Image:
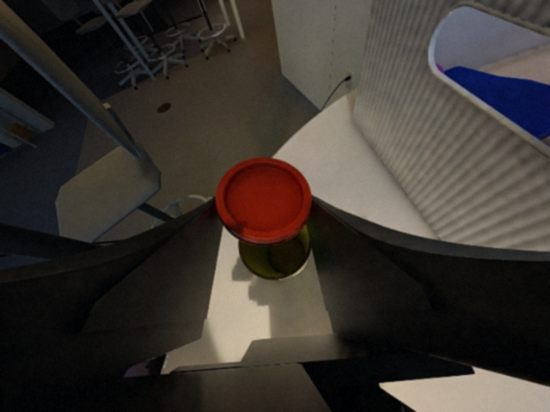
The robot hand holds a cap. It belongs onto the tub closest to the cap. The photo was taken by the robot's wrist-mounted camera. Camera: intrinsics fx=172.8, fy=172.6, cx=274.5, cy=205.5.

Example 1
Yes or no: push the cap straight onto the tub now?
No. Swing the cap's back end 14.7 degrees left, pivoting on its bottom. Shift the cap 0.8 mm right and 18.2 mm down in the image. Then slide it straight on.
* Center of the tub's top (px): (273, 239)
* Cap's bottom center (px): (264, 200)
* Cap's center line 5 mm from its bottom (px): (264, 196)
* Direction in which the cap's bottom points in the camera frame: [-0.05, 0.47, 0.88]
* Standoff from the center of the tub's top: 23.9 mm
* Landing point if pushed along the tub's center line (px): (272, 215)
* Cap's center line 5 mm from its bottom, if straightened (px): (262, 196)
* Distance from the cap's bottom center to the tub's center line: 18.2 mm
